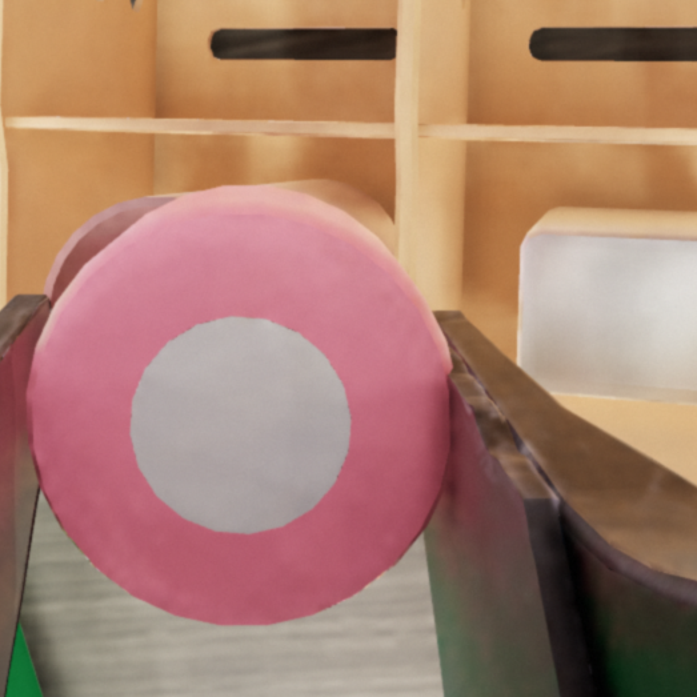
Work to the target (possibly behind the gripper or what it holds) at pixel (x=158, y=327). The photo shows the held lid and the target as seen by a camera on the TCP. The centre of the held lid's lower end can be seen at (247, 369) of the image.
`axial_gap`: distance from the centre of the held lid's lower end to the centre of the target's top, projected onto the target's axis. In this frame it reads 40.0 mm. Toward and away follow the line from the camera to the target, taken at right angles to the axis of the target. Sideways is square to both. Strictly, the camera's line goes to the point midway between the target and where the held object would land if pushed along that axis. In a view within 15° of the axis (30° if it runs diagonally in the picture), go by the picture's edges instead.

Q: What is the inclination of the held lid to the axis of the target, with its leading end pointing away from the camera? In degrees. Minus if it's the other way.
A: +12
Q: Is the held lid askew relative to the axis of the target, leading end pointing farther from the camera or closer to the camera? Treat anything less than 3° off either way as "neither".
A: farther
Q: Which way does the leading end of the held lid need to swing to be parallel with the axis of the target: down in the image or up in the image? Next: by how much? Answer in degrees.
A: down, 9°
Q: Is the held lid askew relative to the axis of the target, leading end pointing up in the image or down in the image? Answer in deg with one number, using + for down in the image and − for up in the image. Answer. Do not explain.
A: -9
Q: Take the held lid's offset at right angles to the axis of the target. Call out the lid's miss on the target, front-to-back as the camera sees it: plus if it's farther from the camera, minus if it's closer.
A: -24.6 mm
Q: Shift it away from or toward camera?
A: Away
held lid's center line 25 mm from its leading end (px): (240, 425)
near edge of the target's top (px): (272, 271)
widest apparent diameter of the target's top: 263 px
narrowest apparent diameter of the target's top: 243 px
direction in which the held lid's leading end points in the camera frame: [0.02, -0.07, 1.00]
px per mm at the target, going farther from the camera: 5.9
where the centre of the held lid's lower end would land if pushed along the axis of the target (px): (323, 322)
